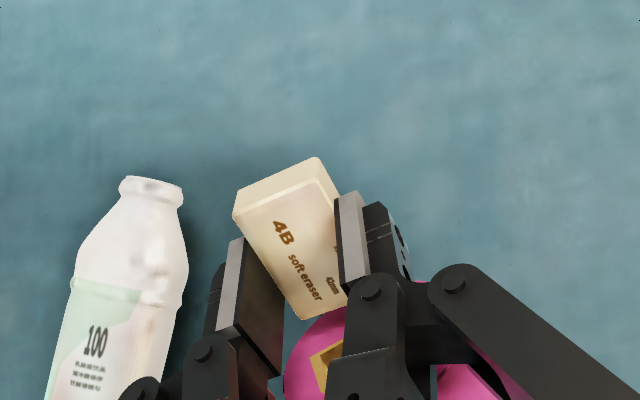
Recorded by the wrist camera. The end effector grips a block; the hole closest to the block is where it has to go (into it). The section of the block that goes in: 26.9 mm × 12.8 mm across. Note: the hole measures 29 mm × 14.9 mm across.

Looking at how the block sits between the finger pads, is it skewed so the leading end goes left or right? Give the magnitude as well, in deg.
Right, 1 deg
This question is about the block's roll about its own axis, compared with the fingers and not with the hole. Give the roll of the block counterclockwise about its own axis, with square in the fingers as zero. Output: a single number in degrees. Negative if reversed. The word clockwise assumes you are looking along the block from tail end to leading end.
0
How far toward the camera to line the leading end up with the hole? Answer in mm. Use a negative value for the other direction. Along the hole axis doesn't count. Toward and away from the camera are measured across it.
+20.0
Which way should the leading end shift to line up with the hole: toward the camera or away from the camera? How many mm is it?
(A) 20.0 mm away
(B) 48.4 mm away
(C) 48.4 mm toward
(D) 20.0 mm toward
D
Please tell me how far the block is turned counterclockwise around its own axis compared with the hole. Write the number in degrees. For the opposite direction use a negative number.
-16
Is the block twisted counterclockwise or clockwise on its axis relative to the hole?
Clockwise
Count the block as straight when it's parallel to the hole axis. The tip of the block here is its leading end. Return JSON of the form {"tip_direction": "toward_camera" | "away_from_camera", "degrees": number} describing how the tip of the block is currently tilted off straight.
{"tip_direction": "away_from_camera", "degrees": 4}
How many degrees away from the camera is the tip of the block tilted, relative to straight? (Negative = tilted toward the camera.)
4°
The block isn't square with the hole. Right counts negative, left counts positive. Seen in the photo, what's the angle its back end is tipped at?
2°
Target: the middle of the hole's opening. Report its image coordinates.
(369,344)
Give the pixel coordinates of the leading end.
(341,296)
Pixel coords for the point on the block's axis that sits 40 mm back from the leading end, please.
(278,195)
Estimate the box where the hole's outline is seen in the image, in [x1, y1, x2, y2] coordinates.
[319, 306, 423, 385]
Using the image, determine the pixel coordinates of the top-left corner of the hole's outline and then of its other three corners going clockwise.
(319,355), (406,306), (423,333), (330,385)
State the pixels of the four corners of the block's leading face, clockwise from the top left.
(304,297), (379,268), (382,294), (302,324)
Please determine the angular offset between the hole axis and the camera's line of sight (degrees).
54 deg
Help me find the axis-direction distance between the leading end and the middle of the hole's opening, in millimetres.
6.2 mm
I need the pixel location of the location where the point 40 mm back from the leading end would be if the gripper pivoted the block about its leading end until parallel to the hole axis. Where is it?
(280,190)
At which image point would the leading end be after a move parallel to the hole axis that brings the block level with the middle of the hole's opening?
(350,311)
